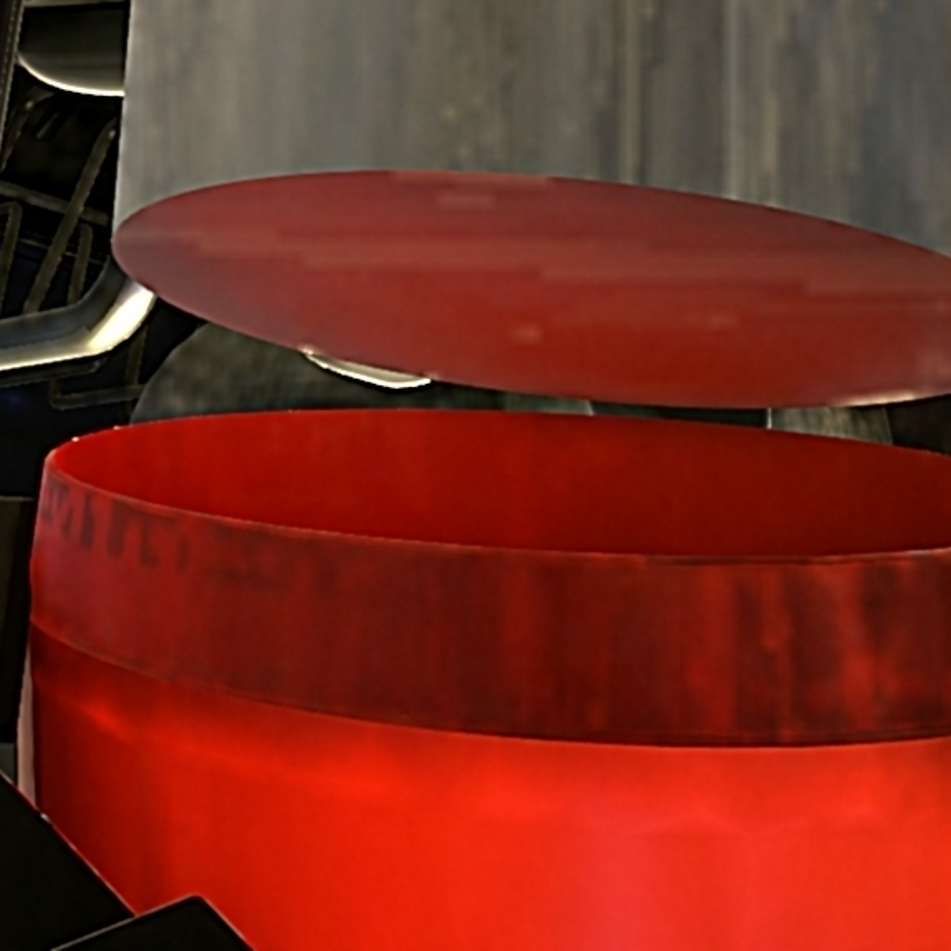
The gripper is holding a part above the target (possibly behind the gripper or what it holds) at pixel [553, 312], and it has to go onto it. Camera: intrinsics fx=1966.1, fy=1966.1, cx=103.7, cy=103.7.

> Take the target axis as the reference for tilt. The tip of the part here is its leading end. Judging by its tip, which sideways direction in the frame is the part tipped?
Left
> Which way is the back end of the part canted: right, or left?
It's canted right.
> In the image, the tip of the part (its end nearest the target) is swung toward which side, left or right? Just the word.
left
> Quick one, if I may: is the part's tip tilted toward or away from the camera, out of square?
Toward
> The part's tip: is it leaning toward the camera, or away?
toward
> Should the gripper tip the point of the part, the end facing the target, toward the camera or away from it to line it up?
Away from it
